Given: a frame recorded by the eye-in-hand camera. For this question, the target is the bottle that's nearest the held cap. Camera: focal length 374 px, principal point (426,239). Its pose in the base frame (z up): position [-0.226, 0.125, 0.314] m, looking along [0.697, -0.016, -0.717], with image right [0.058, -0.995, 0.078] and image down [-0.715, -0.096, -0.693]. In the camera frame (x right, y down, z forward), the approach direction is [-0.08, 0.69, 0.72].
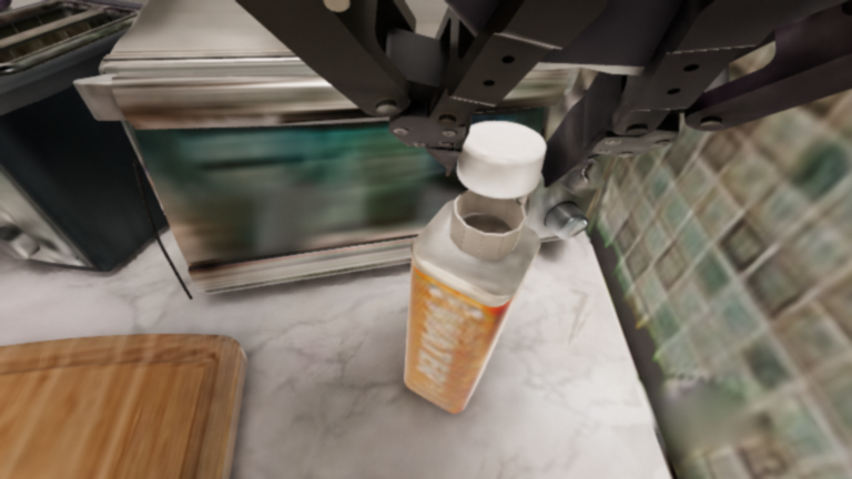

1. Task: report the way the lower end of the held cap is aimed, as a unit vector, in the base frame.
[-0.06, -0.05, -1.00]
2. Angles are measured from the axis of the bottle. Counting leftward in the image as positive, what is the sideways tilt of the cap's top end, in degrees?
4°
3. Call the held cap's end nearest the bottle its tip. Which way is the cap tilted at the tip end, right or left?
Right
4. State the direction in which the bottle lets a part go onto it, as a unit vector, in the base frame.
[0.00, 0.00, -1.00]
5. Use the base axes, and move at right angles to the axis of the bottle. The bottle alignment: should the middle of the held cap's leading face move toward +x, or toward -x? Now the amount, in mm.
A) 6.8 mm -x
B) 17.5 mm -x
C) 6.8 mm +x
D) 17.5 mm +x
B
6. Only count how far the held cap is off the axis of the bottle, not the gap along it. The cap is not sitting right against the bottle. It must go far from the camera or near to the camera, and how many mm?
Near to the camera, by 17.7 mm.
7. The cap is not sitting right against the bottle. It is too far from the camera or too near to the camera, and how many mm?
Too far from the camera, by 17.7 mm.
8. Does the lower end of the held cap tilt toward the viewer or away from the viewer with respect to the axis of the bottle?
Toward
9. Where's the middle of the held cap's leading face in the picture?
(497,175)
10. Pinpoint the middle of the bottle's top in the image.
(489,210)
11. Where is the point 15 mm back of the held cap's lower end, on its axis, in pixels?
(502,149)
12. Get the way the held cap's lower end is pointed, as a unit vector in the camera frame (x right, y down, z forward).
[-0.03, 0.74, 0.68]
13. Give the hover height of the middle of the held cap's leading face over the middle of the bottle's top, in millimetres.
8.7
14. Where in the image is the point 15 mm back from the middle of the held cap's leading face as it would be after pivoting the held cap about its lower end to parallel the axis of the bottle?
(503,150)
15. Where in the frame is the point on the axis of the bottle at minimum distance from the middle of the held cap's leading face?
(493,196)
